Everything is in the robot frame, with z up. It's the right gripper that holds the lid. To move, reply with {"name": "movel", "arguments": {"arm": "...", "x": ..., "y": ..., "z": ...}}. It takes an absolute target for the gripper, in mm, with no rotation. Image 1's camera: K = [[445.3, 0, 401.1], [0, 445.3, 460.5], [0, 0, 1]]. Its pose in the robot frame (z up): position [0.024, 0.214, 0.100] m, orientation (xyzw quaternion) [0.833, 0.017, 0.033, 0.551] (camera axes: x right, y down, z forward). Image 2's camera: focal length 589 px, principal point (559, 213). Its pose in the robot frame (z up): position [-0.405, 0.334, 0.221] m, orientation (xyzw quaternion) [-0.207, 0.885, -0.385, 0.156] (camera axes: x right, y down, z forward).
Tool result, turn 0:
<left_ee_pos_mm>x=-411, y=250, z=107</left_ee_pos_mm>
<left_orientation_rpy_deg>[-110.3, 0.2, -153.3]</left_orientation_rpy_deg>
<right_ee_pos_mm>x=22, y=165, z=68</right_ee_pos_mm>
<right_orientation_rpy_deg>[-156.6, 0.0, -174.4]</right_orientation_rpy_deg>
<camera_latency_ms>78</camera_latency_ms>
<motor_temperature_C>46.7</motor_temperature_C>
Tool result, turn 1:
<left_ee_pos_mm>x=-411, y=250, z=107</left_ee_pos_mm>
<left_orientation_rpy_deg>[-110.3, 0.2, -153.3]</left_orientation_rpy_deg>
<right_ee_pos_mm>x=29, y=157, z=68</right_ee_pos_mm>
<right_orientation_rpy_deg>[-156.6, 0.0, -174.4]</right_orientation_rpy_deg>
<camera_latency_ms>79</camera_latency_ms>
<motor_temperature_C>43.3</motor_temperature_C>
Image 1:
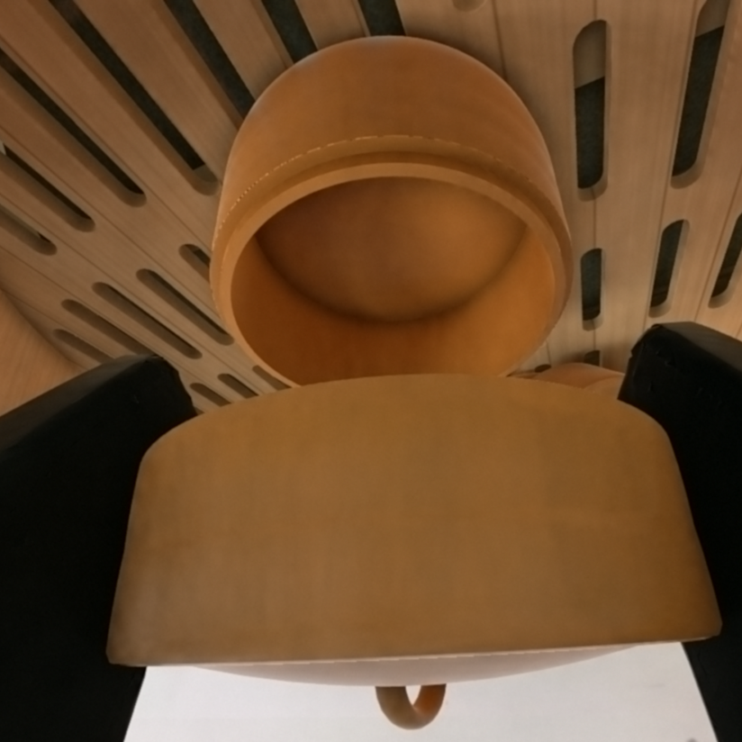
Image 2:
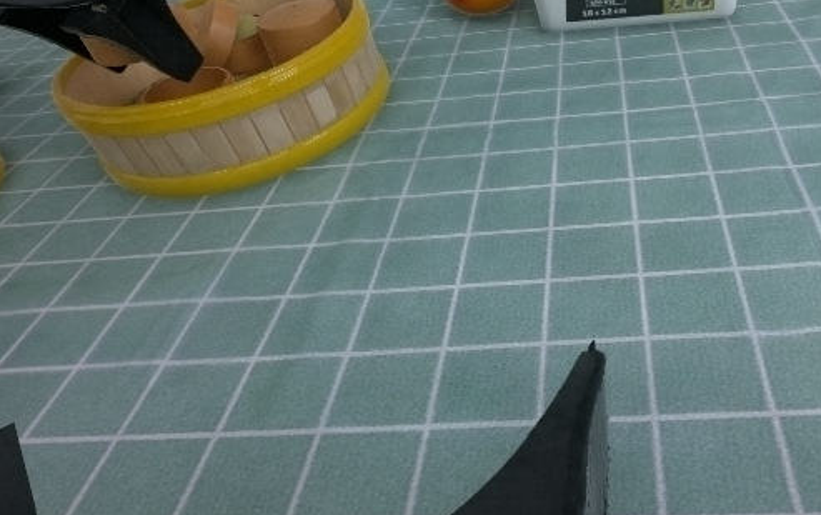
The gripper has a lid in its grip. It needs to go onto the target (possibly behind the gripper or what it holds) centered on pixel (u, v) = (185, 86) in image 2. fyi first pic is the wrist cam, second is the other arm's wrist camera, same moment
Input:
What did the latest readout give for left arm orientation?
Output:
[-110.3, 0.2, -153.3]

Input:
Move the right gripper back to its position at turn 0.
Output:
{"name": "movel", "arguments": {"arm": "right", "x": 22, "y": 165, "z": 68}}
